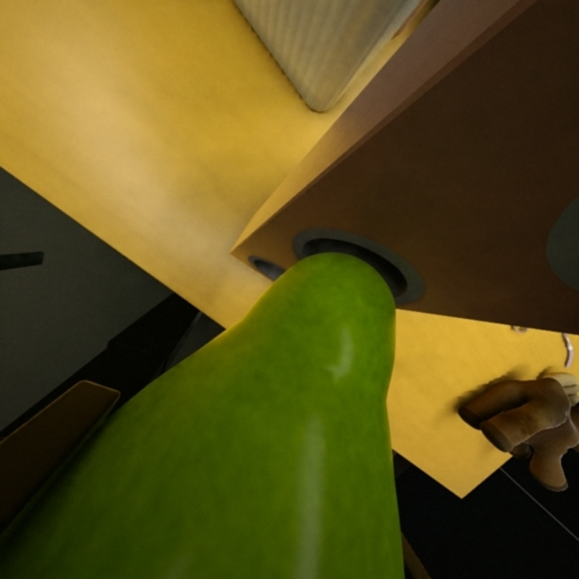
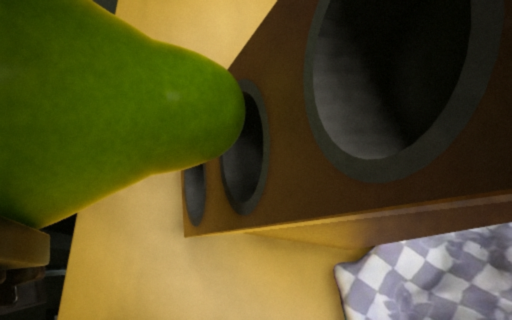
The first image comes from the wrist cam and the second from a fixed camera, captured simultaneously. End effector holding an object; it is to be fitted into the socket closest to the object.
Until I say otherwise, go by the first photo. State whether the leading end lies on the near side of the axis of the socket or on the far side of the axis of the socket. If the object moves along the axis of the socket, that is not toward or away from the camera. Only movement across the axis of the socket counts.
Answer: Near side
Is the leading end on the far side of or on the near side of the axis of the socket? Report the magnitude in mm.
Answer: 13.4 mm to the near side
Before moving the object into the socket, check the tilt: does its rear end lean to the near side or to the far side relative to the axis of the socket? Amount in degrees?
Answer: 0°
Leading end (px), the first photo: (352, 264)
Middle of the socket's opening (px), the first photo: (348, 272)
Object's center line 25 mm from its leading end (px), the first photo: (312, 346)
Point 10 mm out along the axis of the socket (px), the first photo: (336, 296)
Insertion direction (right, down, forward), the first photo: [0.48, -0.86, 0.19]
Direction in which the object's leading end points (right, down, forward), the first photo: [0.47, -0.86, 0.19]
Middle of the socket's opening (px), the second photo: (240, 147)
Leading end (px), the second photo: (239, 113)
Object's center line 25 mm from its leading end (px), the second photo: (157, 109)
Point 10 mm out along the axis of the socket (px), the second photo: (211, 147)
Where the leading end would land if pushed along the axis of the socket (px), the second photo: (249, 113)
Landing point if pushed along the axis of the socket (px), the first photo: (356, 255)
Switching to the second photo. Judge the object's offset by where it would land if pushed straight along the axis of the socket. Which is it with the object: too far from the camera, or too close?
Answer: Too close to the camera, 7.5 mm.
